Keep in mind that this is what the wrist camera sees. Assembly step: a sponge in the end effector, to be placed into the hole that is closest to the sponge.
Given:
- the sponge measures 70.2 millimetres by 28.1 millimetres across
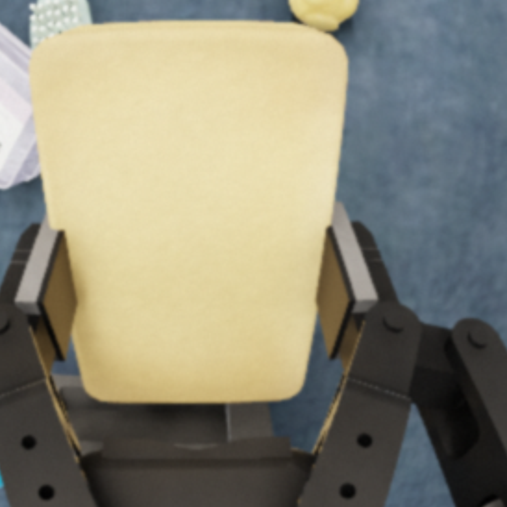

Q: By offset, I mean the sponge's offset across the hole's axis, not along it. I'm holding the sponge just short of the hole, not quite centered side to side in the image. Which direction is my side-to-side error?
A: Rightward.

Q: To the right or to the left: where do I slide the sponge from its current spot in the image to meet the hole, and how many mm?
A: To the left, 21.5 mm

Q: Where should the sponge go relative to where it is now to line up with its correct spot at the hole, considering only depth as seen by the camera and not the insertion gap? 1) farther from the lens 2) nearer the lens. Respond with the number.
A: 1

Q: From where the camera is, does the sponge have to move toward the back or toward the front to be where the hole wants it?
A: back

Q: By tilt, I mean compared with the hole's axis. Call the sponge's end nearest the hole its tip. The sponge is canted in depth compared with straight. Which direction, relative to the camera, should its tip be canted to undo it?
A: Toward the camera

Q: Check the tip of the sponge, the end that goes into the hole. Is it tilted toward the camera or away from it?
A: Away from it

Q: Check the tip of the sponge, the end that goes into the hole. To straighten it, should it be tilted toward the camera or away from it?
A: Toward the camera
